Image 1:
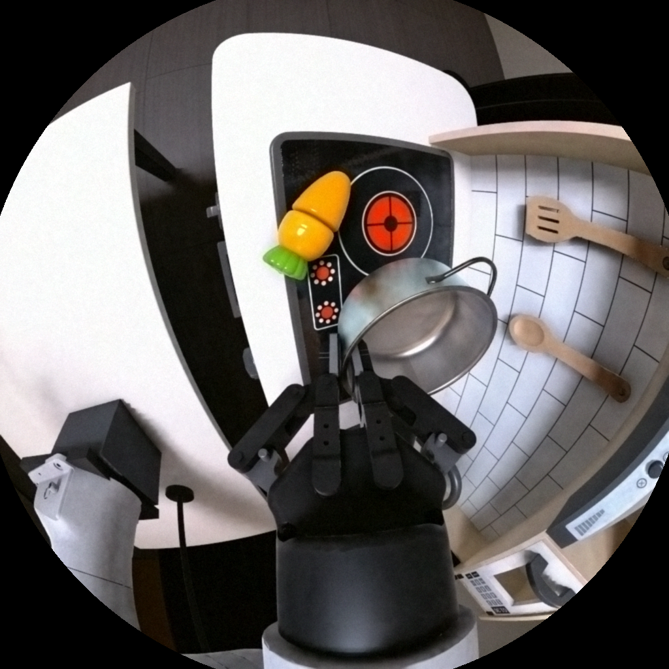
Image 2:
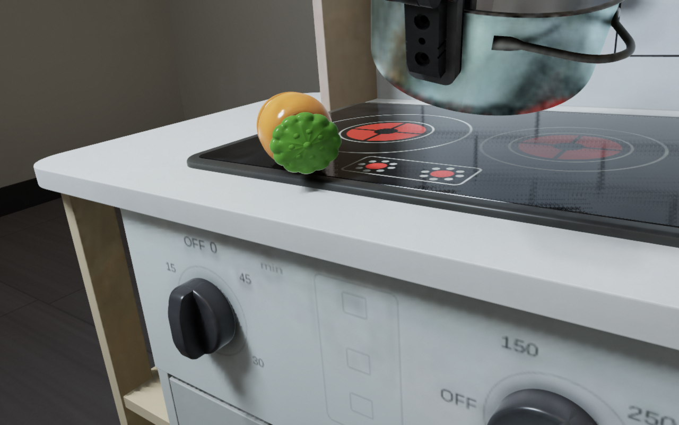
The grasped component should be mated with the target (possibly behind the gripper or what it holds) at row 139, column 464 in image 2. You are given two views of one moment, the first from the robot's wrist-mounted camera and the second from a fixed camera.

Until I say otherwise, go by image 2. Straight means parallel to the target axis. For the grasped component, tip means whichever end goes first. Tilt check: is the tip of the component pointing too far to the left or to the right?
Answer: left

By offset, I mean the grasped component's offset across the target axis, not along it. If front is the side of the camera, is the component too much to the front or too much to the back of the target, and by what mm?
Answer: Too much to the front, 19 mm.

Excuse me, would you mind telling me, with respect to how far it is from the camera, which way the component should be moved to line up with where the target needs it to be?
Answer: Farther from the camera

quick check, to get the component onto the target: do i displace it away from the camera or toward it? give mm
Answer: away from the camera, 19 mm

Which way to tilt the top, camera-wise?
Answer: Away from the camera.

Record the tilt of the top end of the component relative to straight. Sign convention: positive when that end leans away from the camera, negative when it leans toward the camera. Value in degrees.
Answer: -19°

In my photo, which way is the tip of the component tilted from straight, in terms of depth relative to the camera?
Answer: Away from the camera

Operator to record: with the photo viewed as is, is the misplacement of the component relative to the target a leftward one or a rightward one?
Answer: Rightward
